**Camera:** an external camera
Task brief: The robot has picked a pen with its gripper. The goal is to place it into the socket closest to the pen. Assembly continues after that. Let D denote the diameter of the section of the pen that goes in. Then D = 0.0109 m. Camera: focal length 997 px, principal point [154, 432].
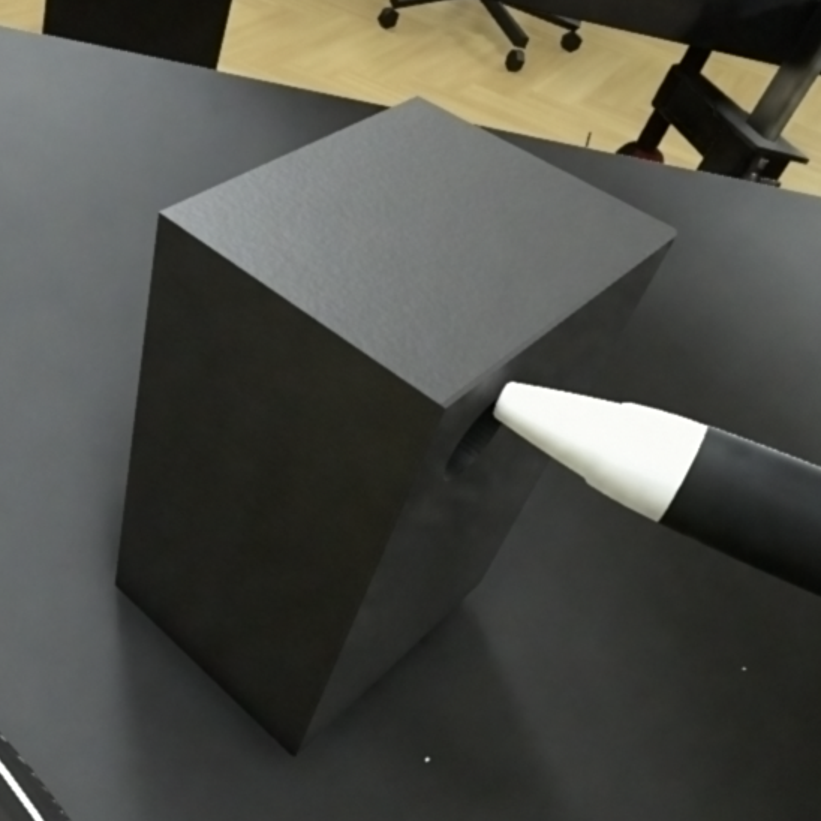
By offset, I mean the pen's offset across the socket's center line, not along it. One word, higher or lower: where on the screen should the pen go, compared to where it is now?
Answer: lower
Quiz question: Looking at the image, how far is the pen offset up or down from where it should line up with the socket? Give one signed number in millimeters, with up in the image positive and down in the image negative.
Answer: +5 mm
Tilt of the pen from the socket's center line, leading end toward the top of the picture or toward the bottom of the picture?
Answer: Down
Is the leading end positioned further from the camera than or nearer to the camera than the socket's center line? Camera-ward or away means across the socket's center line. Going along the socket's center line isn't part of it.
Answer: Nearer
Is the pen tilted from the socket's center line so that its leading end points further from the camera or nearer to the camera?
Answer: Nearer
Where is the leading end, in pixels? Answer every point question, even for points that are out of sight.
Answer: [500, 398]
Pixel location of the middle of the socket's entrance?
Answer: [478, 437]
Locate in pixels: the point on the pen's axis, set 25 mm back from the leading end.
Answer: [754, 504]
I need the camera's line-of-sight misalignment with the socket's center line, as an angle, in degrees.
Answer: 77°
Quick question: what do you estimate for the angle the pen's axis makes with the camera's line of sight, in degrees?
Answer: 84°
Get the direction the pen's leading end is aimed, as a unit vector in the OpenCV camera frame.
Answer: [-0.83, -0.41, 0.38]
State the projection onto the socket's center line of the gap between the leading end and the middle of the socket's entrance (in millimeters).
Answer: 1 mm
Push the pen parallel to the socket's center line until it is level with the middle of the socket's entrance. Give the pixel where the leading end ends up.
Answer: [489, 391]
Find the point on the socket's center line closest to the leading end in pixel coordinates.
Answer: [488, 444]
